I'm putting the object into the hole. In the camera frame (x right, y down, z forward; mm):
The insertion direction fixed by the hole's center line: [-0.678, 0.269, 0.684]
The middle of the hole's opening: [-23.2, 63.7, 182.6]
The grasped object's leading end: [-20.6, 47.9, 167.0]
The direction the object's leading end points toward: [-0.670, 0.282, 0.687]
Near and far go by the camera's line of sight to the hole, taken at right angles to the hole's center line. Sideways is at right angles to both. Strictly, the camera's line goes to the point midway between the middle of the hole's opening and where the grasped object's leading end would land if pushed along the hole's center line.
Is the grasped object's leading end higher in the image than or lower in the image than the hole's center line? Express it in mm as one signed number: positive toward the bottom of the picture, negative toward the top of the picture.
-10
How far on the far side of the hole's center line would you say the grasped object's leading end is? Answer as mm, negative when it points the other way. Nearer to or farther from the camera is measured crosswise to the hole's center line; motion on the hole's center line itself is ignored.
-11
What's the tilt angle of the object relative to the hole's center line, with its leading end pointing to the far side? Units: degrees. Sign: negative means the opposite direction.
+1
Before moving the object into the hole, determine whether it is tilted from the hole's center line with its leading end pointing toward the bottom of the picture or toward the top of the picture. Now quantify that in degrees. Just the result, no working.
down, 1°
